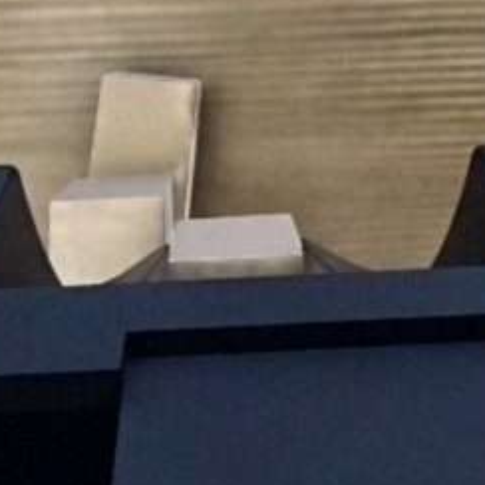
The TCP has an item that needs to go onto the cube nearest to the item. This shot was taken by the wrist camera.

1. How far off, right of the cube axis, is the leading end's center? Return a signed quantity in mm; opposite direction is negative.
+32
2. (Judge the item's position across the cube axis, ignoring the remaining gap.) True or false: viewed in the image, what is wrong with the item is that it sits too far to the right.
True
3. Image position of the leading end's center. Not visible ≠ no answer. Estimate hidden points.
(235, 281)
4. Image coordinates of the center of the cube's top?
(107, 263)
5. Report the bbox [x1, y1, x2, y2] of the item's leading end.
[174, 213, 299, 353]
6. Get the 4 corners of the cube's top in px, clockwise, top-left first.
(48, 201), (165, 194), (168, 327), (45, 335)
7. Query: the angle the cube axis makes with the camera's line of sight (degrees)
18 deg
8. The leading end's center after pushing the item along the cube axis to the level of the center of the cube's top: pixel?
(235, 279)
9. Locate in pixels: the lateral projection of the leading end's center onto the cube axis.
(106, 265)
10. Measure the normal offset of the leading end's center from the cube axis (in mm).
32 mm
